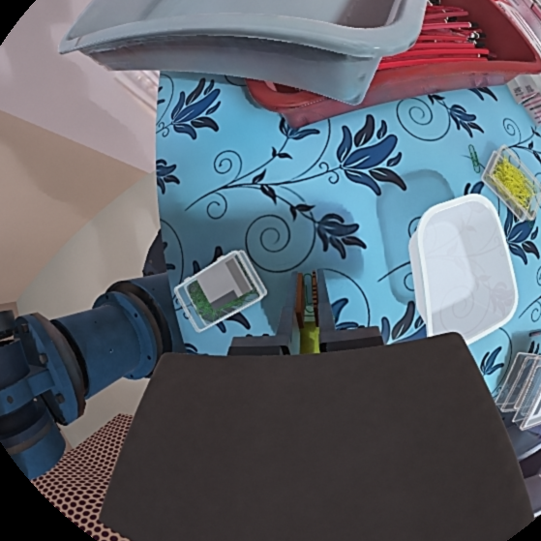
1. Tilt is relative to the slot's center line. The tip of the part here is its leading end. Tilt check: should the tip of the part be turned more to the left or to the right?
left
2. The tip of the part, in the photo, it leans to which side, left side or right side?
right
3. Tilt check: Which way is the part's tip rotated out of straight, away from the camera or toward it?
The tip is rotated 8° away from the camera.
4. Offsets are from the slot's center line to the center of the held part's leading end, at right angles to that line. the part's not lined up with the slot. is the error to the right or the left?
to the right
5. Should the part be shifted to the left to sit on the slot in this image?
Yes
